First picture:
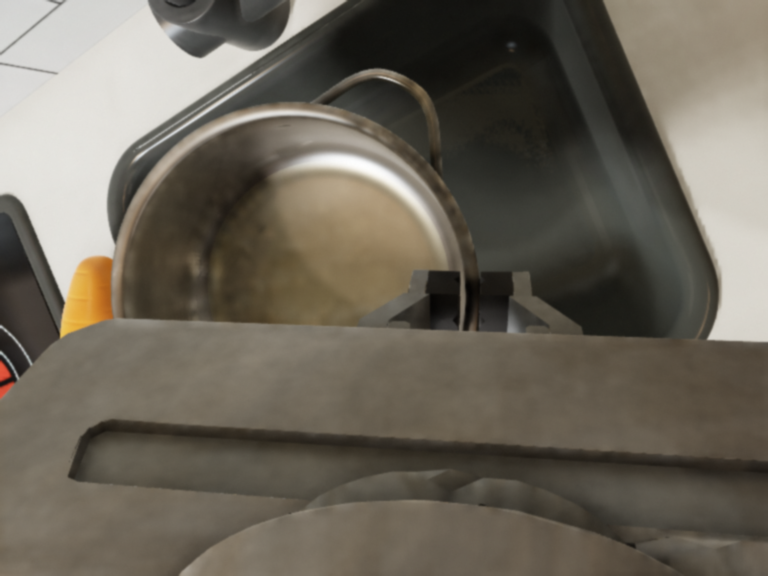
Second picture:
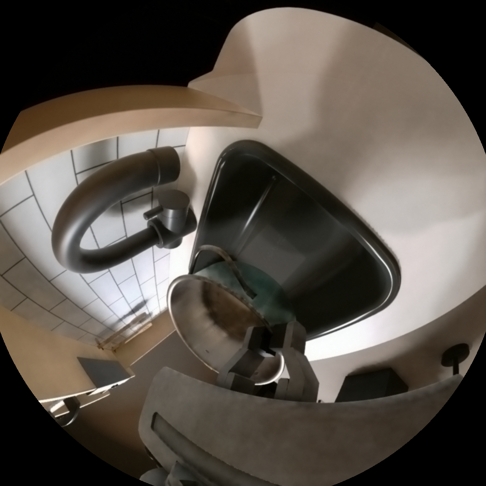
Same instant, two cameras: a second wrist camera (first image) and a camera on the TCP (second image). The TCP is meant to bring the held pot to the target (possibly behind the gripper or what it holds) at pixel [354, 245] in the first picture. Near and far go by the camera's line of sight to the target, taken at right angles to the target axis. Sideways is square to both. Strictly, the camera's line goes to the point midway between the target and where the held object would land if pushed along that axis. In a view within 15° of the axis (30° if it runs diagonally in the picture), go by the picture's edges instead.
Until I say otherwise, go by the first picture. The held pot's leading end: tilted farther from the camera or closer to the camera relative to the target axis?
Farther
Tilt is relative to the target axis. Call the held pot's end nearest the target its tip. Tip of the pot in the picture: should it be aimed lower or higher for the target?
higher
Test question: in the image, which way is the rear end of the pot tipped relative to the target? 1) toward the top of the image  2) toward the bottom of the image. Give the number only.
1
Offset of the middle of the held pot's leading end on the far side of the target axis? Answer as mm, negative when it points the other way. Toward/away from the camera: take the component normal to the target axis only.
+8
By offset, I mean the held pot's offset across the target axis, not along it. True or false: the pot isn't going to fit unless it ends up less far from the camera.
True
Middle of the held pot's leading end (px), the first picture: [326, 286]
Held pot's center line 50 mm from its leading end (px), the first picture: [288, 296]
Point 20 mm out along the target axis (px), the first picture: [333, 251]
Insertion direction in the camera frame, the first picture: [0.37, -0.17, 0.91]
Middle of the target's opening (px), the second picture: [252, 286]
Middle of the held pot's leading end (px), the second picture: [245, 307]
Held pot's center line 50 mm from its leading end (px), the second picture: [216, 338]
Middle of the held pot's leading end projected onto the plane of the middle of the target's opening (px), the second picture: [256, 296]
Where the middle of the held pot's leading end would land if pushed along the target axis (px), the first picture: [346, 278]
